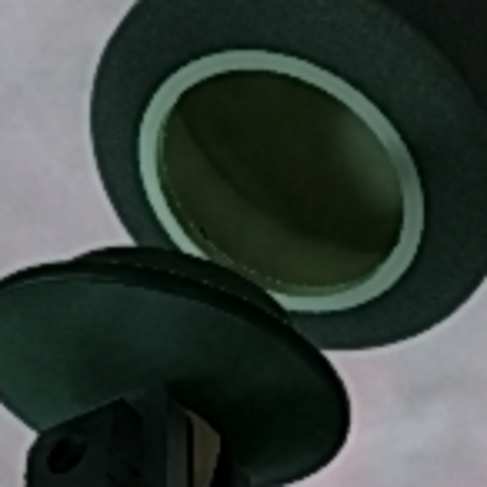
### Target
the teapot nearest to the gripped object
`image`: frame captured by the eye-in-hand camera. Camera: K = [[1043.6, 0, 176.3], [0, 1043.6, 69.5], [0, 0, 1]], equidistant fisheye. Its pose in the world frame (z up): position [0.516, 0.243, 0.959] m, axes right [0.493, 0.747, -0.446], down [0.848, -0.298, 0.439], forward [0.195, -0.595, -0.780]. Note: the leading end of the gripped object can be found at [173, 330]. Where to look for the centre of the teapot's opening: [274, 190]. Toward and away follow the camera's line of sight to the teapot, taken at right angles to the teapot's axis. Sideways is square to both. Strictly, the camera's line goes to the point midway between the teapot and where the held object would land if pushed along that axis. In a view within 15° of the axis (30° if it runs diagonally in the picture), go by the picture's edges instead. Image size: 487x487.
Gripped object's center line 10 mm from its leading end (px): [157, 382]
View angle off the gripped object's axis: 57°
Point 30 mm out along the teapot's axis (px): [206, 285]
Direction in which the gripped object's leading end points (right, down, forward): [0.25, -0.64, 0.73]
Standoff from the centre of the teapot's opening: 42.2 mm
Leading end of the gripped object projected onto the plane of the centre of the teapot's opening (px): [274, 191]
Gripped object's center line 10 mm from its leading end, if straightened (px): [144, 370]
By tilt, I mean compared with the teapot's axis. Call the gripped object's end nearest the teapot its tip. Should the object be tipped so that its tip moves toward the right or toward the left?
Its tip should move toward the right.
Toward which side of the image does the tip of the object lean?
Left
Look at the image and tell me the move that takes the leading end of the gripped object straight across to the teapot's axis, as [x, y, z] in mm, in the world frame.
[-0.1, 0.1, 0.0]
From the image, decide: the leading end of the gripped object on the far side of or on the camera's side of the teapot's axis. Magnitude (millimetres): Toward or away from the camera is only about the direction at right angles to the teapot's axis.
Far side, 0.1 mm
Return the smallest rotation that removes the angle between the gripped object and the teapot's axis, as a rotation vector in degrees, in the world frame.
[3, -16, 0]
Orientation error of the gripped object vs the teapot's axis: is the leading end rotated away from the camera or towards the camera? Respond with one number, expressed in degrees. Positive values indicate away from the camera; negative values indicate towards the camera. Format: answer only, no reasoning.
-6
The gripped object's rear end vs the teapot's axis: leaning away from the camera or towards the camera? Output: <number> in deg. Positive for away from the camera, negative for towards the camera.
6
